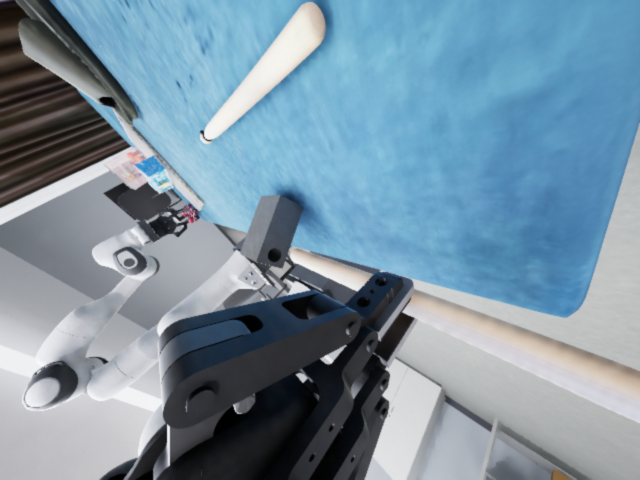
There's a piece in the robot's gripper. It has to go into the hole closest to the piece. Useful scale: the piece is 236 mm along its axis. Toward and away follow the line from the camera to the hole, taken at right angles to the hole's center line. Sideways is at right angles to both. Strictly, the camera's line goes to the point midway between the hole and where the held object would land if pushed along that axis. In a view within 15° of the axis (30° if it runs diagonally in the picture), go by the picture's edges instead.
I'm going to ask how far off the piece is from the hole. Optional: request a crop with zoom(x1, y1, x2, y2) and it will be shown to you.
zoom(240, 190, 340, 290)
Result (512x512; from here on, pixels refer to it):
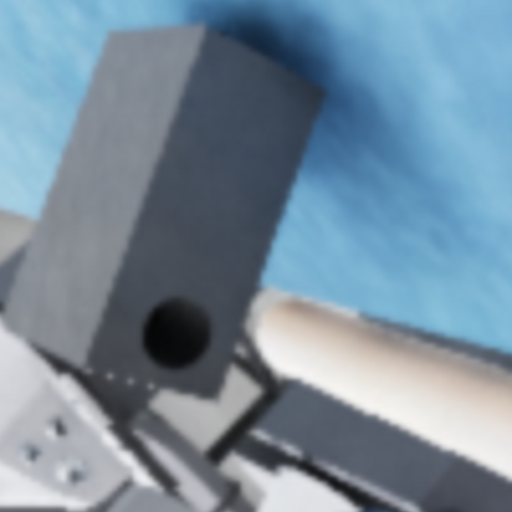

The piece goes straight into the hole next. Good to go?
Not yet. Move the piece 8.1 mm toward the bottom of the picture and 10.2 mm to the near side. Then slide it straight in.

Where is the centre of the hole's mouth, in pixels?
(178, 333)

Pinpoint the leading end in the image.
(279, 329)

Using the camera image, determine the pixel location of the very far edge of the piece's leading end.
(302, 338)

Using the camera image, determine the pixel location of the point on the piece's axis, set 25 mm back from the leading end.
(351, 358)

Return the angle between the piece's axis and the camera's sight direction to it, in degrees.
35

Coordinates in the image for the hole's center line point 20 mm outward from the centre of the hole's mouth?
(225, 352)

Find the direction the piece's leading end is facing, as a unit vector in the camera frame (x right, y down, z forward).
[-0.63, -0.16, 0.76]

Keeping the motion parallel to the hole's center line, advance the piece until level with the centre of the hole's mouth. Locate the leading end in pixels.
(230, 312)
